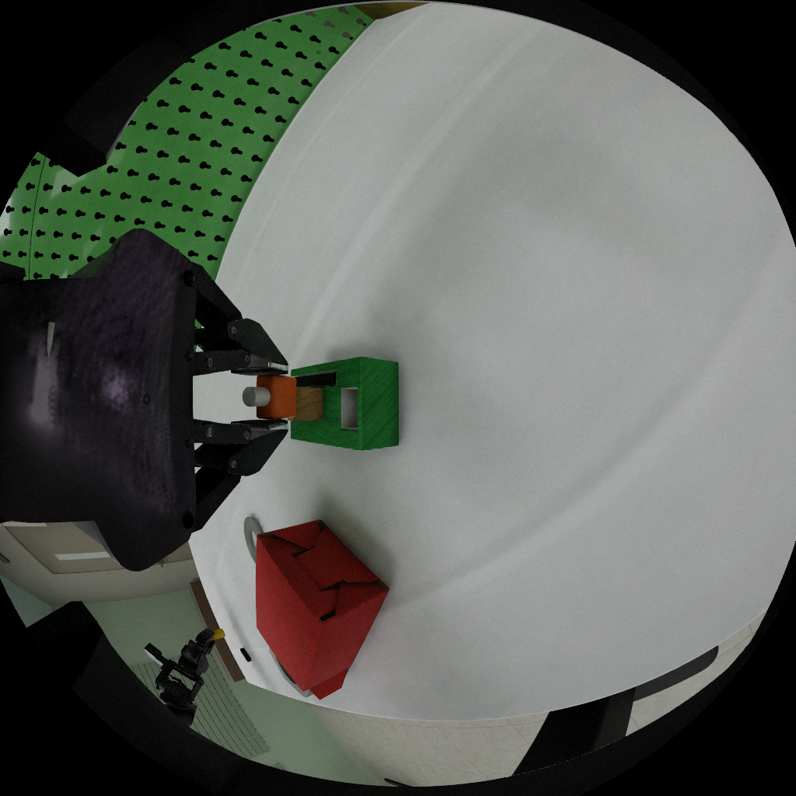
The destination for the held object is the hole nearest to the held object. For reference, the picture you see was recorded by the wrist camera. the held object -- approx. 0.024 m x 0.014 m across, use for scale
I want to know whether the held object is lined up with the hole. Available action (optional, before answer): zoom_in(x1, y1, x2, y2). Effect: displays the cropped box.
zoom_in(150, 270, 380, 500)
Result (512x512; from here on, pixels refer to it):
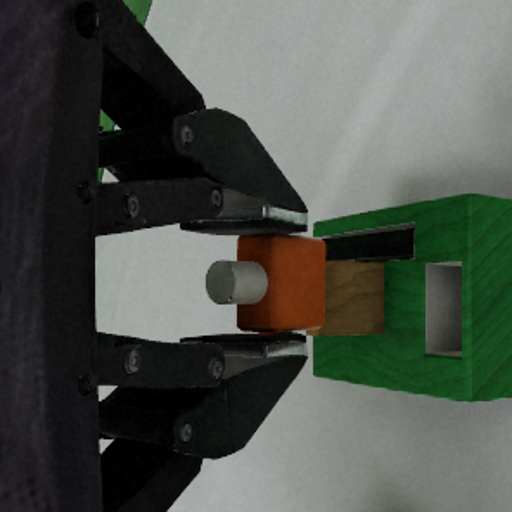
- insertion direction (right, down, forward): [0.66, 0.02, 0.75]

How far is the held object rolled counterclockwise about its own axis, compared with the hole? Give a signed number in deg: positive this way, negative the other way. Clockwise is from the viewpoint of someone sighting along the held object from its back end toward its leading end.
-2

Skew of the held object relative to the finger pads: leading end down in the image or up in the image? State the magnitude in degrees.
0°
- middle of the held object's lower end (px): (308,283)
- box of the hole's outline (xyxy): [422, 259, 460, 358]
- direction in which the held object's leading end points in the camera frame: [0.24, 0.00, 0.97]

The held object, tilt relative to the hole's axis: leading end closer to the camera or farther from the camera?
farther

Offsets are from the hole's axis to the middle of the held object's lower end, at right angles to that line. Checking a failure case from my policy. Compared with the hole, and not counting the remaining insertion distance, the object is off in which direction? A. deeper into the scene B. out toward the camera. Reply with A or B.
A
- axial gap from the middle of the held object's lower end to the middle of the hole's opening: 32.2 mm

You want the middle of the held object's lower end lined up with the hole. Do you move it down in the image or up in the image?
down

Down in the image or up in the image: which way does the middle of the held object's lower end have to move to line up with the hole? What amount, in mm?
down, 6.7 mm
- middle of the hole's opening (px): (441,308)
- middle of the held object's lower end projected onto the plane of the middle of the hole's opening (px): (402,285)
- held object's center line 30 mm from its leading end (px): (236,282)
